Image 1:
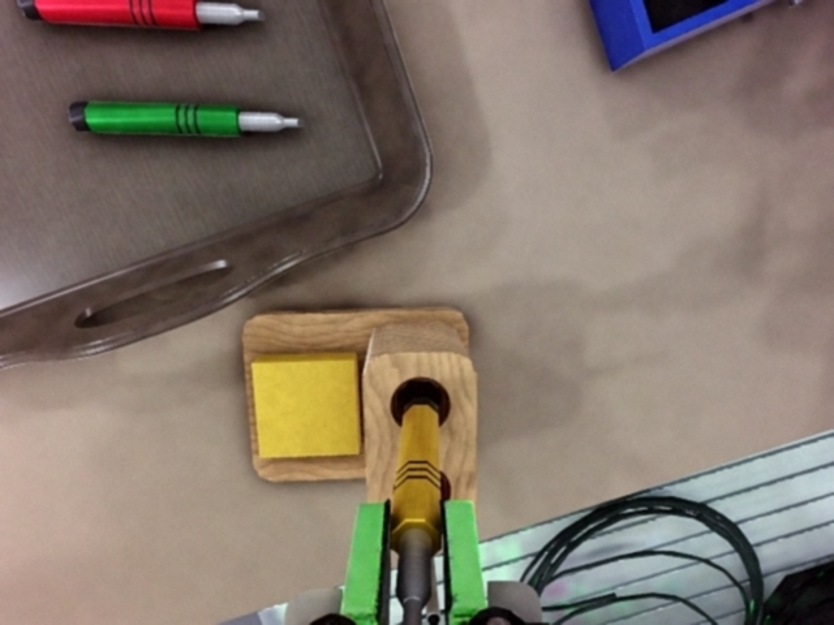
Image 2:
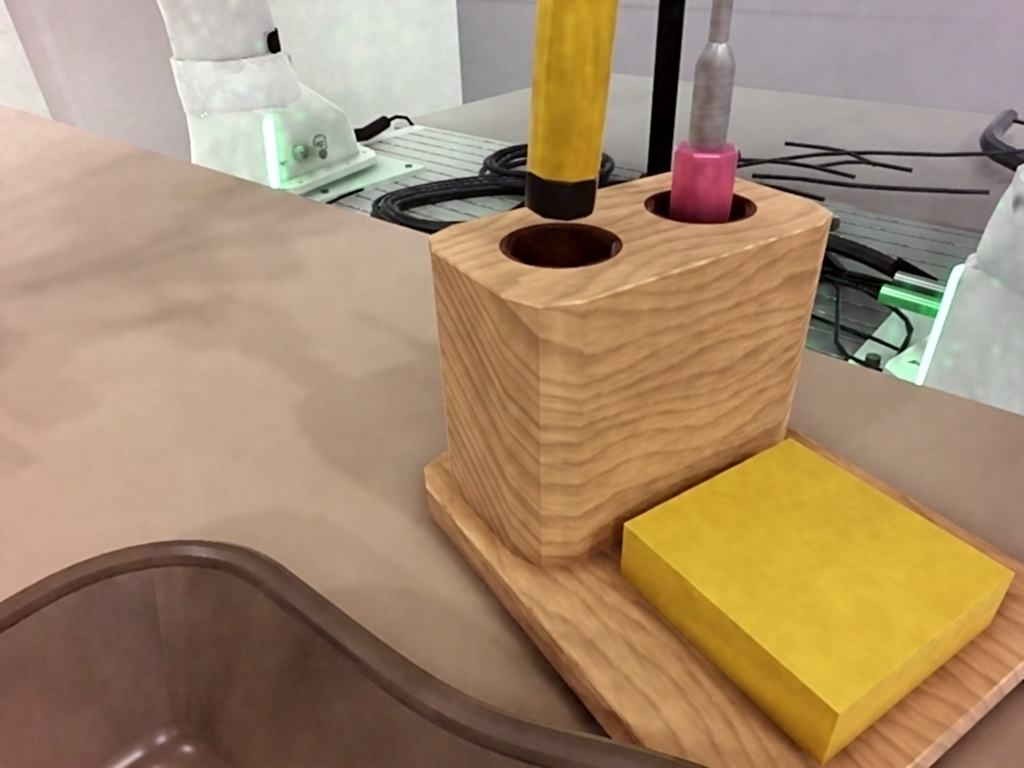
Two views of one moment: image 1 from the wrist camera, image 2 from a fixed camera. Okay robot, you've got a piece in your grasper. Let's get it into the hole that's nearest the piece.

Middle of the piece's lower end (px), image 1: (421, 411)
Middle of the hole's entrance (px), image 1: (420, 405)
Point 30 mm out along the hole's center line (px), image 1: (424, 437)
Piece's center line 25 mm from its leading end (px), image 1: (419, 443)
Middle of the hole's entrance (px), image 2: (560, 244)
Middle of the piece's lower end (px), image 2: (559, 209)
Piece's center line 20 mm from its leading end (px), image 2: (569, 101)
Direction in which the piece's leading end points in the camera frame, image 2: [-0.05, 0.83, 0.56]
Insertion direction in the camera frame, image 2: [0.03, 0.84, 0.54]
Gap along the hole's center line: 7.0 mm
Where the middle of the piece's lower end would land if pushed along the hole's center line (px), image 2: (559, 244)
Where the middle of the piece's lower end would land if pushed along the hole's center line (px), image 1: (420, 405)
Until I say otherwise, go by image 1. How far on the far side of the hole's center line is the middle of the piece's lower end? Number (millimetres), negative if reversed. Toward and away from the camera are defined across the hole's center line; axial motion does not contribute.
-0.2
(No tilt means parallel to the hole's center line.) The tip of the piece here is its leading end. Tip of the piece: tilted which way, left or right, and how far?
4° to the right
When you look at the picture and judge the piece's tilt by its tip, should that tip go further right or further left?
The tip should go further left.
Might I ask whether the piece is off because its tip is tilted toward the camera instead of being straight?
Yes
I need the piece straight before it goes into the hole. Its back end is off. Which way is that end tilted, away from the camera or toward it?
Away from the camera.
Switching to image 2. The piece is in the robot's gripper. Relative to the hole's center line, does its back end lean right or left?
Right
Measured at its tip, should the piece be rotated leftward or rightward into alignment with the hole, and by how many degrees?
Rightward, 5°
